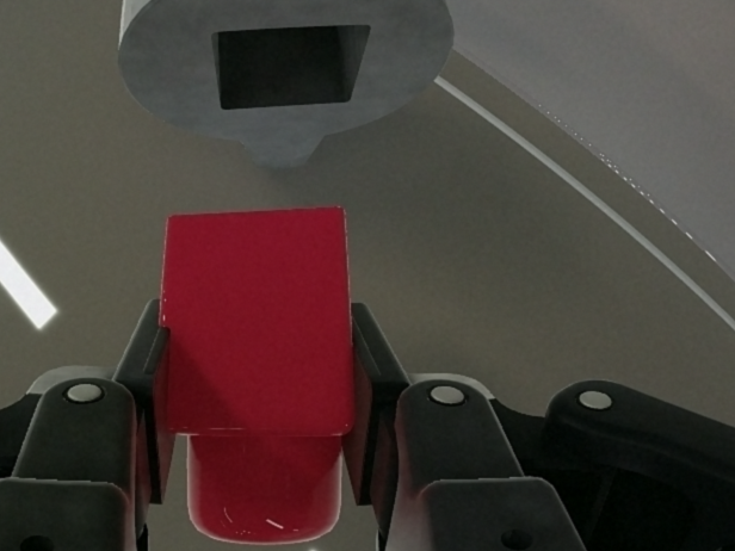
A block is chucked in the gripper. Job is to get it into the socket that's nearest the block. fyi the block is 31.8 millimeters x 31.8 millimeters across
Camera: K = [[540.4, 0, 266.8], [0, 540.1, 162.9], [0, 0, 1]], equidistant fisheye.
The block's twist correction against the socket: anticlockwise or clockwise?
The twist correction is clockwise.

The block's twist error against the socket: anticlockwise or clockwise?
The twist error is anticlockwise.

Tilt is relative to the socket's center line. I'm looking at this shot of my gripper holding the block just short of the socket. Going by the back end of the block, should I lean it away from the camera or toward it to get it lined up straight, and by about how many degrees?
Away from the camera, 7.2°

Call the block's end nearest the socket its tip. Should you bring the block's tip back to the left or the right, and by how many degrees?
The left, 4.2°

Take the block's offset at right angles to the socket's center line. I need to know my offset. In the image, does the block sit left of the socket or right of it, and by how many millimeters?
Left of it, 8.4 mm

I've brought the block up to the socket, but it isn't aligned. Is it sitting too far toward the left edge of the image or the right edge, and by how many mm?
The left edge, 8.4 mm

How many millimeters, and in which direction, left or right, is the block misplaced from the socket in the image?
8.4 mm, left

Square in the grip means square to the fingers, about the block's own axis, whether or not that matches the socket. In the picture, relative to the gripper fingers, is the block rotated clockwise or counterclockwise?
It's rotated counterclockwise.

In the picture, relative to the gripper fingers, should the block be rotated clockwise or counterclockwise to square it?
It should be rotated clockwise.
